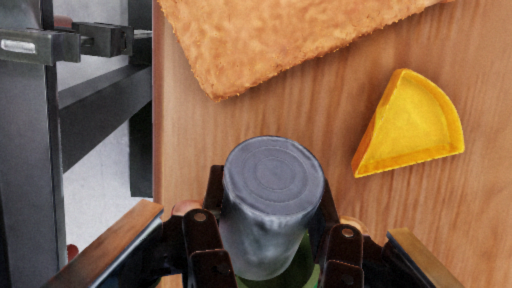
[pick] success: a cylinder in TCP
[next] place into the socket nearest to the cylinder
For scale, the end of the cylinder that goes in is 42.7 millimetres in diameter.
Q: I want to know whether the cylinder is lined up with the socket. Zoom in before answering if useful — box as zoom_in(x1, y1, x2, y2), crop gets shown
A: zoom_in(110, 48, 350, 288)
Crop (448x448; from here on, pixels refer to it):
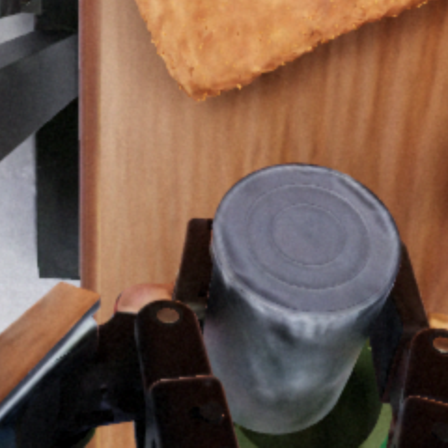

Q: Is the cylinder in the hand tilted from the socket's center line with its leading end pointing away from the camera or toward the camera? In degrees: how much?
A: toward, 2°
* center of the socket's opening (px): (303, 381)
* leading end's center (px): (272, 360)
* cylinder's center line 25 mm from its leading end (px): (284, 316)
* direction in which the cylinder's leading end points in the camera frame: [-0.13, 0.64, 0.75]
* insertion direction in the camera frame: [-0.13, 0.62, 0.77]
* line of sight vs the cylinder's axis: 28°
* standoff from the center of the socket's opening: 4.4 mm
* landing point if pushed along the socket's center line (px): (270, 367)
